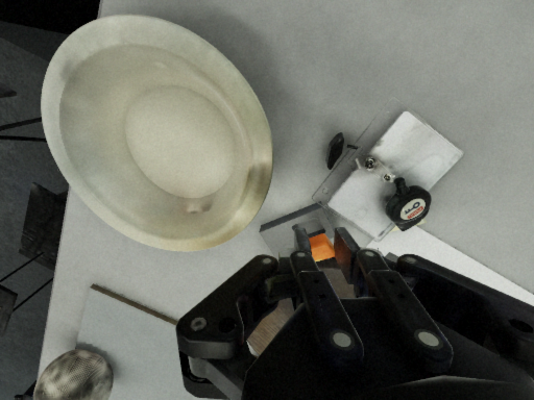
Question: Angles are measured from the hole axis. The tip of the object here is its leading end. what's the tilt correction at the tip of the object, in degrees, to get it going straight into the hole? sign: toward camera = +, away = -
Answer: -7°

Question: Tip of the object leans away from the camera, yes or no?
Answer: No

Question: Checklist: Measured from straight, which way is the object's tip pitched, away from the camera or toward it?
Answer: The tip is pitched 7° toward the camera.

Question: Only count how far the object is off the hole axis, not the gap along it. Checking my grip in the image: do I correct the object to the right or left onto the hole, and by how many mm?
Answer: Left, 5 mm

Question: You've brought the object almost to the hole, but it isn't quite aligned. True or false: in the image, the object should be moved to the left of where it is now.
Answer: True

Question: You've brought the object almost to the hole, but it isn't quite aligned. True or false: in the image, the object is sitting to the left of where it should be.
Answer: False
